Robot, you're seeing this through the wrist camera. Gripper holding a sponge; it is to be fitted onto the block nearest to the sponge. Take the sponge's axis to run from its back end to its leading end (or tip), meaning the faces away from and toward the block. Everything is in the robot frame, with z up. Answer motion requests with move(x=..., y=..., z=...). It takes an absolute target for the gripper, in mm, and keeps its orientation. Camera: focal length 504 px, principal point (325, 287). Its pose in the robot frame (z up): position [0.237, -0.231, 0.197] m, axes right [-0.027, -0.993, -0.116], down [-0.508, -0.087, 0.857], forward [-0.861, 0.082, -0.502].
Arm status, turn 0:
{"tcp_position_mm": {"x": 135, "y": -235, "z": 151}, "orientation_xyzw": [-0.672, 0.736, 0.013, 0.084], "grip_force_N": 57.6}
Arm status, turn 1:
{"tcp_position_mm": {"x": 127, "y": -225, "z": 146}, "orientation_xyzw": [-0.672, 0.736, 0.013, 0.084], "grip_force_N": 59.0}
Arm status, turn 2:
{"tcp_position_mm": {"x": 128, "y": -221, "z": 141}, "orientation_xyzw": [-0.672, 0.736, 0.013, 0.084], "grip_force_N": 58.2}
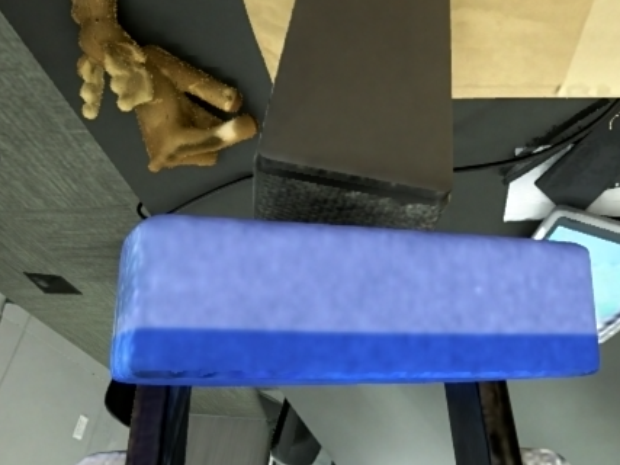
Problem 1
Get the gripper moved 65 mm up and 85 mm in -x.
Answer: move(x=43, y=-221, z=206)
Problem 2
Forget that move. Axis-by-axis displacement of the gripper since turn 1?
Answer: {"x": 1, "y": 4, "z": -5}
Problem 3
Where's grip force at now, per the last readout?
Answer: 58.2 N
